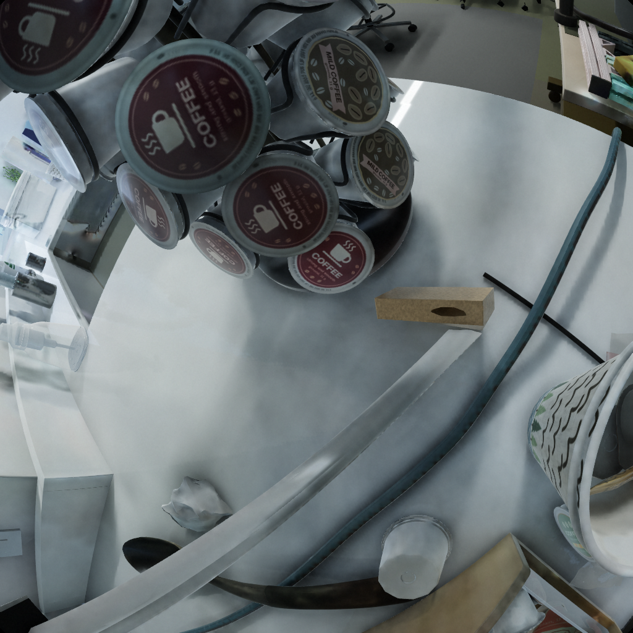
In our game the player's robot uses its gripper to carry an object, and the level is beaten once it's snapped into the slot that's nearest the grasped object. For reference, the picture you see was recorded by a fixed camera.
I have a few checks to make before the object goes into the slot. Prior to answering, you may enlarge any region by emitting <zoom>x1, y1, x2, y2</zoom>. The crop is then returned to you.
<zoom>400, 270, 550, 420</zoom>
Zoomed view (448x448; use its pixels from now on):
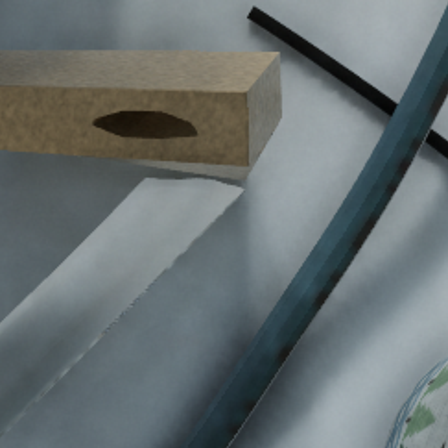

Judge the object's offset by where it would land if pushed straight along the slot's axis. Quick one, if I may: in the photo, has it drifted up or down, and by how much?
Down, 5.3 mm

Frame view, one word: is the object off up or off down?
down

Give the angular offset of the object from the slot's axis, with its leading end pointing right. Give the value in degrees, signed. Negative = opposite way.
-3

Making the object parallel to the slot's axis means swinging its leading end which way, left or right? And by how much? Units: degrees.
Right, 3°

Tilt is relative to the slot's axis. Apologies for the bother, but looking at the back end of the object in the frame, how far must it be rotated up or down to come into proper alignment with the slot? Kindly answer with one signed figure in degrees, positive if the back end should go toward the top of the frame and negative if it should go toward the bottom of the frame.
-3°

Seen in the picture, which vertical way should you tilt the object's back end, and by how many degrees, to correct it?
Down, 3°

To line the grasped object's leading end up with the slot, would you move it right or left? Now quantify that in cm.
Left, 1.05 cm

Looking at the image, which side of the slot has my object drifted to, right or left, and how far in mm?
Right, 10.5 mm

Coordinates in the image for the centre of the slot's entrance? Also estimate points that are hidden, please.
[143, 124]

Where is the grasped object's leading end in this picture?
[195, 181]

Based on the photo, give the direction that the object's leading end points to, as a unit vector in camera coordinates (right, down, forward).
[0.64, -0.27, 0.72]

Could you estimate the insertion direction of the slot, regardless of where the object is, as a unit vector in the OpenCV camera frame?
[0.68, -0.31, 0.67]

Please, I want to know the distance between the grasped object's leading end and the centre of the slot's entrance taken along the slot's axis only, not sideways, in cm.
0.23 cm

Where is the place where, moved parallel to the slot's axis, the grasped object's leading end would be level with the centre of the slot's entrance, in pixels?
[199, 176]
